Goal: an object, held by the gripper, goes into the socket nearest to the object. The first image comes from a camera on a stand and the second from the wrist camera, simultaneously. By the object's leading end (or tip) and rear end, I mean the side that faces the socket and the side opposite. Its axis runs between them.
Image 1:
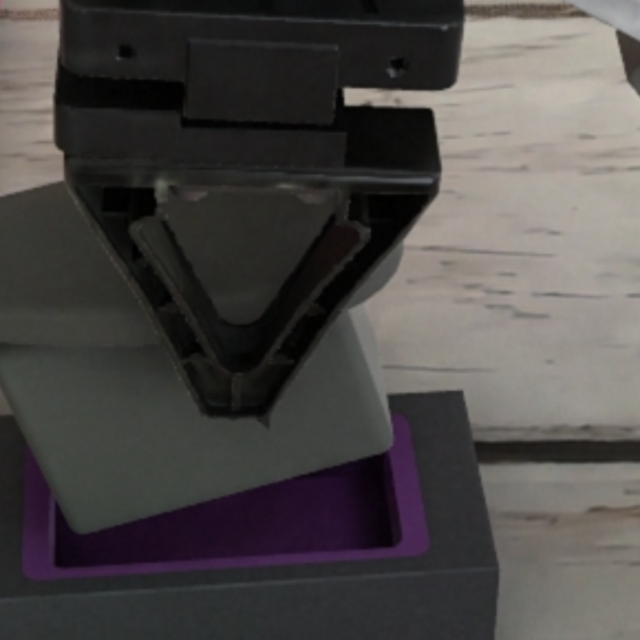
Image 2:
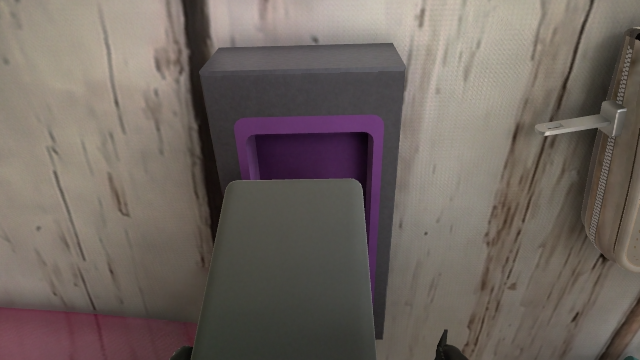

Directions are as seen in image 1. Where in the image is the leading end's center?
(230, 441)
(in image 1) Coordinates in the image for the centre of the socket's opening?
(223, 493)
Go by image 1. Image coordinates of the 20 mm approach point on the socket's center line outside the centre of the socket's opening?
(221, 423)
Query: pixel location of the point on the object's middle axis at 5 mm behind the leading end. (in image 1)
(223, 425)
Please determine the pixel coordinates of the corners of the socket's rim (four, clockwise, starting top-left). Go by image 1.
(50, 441), (384, 422), (404, 546), (48, 569)
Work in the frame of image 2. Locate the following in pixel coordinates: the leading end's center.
(302, 248)
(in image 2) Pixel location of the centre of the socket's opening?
(313, 230)
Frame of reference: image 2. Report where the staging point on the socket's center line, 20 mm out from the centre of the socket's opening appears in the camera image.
(312, 271)
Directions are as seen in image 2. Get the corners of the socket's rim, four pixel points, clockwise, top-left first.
(244, 134), (374, 131), (366, 302), (268, 303)
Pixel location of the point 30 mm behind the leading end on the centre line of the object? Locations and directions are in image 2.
(298, 344)
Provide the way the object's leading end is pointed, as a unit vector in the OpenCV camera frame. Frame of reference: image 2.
[0.00, -0.75, 0.66]
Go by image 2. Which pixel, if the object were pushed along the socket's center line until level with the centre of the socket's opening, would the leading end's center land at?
(303, 225)
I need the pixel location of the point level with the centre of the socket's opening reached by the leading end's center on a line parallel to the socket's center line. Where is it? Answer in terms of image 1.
(231, 481)
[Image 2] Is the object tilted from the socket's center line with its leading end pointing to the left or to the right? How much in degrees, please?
Left, 1 degree
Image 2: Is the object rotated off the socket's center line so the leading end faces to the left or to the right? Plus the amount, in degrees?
Left, 1 degree
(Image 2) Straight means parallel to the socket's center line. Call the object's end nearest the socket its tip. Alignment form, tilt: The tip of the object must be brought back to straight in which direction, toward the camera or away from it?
The tip must be brought back 16° away from the camera.
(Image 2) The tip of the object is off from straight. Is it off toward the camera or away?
toward
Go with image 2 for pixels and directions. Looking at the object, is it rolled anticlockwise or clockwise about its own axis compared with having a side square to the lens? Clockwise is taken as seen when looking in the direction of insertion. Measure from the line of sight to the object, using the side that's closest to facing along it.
Anticlockwise
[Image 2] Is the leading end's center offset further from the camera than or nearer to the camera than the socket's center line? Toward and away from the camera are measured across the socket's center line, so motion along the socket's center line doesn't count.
Nearer
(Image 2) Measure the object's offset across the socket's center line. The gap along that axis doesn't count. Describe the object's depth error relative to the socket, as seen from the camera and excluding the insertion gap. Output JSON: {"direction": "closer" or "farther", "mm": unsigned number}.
{"direction": "closer", "mm": 1.7}
